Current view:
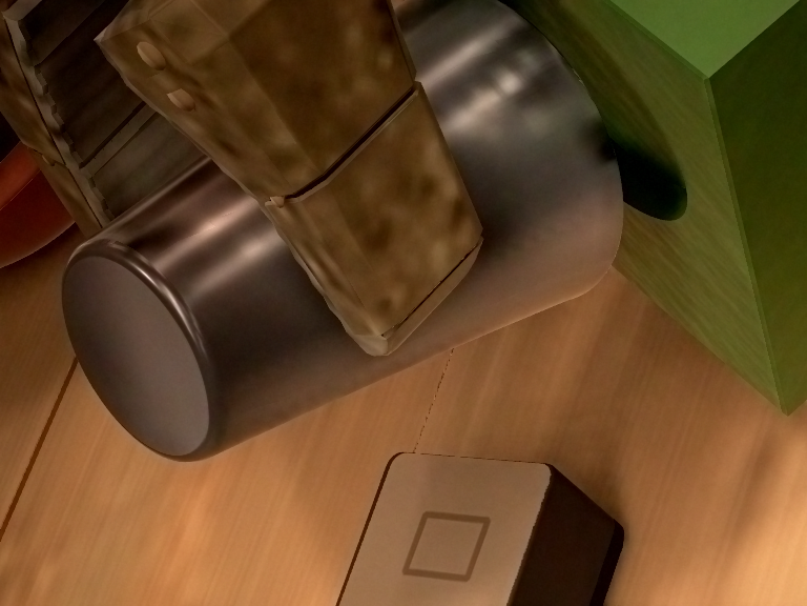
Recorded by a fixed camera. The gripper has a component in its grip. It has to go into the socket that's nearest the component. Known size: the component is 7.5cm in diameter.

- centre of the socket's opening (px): [567, 86]
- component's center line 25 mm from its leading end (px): [415, 192]
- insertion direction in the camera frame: [0.75, -0.64, 0.19]
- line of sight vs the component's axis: 53 deg
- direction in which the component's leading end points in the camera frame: [0.71, -0.44, 0.55]
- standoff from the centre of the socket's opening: 20.5 mm
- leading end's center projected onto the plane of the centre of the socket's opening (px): [566, 86]
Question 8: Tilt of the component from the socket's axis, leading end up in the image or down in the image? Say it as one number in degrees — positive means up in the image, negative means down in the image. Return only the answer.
-8
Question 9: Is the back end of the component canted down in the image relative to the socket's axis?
no
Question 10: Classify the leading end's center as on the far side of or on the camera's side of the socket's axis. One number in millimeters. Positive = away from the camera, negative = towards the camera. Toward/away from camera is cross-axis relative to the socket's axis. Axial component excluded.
0.7
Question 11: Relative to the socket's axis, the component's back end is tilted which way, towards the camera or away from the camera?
towards
